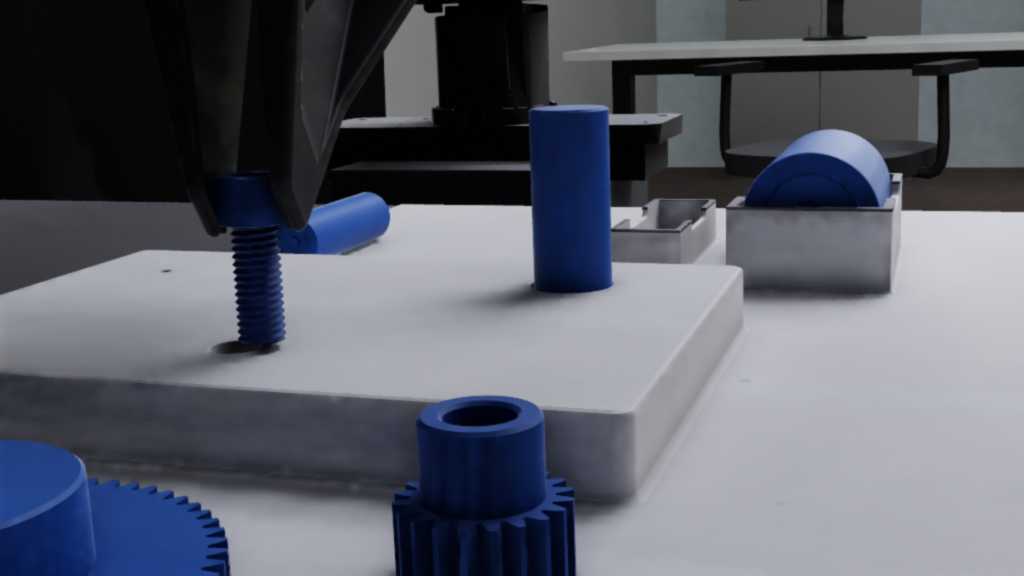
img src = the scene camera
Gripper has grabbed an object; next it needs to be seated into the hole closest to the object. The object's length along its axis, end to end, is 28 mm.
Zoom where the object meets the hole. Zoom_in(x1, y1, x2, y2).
zoom_in(140, 160, 360, 380)
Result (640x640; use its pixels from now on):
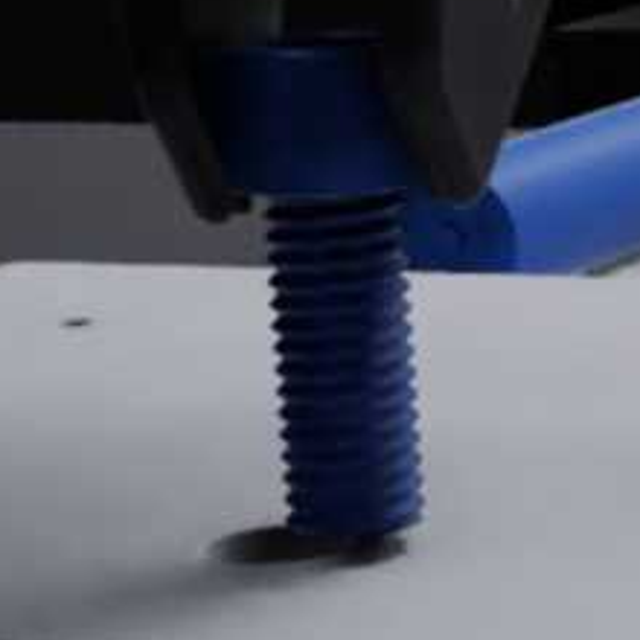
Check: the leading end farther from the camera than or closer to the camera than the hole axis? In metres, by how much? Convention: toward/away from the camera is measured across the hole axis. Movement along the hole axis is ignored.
0.0029 m closer
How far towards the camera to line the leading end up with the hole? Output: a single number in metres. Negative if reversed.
-0.0029
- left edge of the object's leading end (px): [284, 528]
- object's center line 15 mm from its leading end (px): [338, 271]
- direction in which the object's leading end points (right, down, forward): [0.03, 0.98, 0.20]
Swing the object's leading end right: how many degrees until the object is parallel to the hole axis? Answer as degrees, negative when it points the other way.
1
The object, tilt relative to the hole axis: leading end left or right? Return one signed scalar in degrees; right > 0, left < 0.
-1
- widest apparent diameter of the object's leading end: 140 px
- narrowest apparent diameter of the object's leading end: 31 px
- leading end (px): [356, 522]
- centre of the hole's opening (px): [279, 542]
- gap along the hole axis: 0.0015 m
